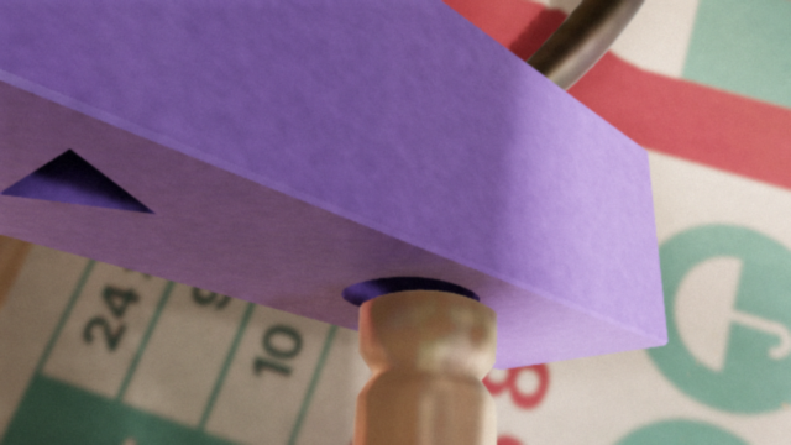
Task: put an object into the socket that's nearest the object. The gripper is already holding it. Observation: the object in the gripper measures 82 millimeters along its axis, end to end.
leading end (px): x=429, y=308
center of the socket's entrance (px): x=411, y=298
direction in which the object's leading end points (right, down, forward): [0.04, -0.93, 0.37]
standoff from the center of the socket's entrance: 1.9 mm
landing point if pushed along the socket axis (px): x=429, y=291
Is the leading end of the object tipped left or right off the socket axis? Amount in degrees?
right, 1°
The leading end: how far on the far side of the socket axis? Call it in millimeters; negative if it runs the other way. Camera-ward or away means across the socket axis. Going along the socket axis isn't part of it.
-2.7
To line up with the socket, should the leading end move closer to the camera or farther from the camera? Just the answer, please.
farther
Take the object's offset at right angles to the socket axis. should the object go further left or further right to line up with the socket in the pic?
further left
